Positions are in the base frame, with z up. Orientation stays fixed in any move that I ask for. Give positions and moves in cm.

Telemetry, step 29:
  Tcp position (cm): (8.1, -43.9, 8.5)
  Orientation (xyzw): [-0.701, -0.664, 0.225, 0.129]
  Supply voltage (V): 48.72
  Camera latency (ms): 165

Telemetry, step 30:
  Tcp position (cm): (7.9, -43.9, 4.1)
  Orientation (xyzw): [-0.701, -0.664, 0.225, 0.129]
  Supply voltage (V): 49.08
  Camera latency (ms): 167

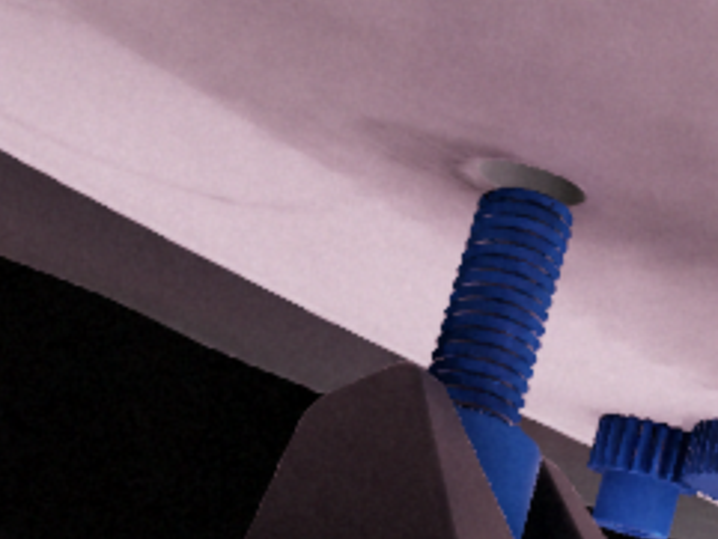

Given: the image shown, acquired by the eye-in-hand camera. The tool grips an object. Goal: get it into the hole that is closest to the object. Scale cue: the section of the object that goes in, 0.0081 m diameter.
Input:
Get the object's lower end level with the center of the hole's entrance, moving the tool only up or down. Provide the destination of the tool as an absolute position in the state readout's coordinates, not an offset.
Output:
(7.9, -43.9, 3.9)
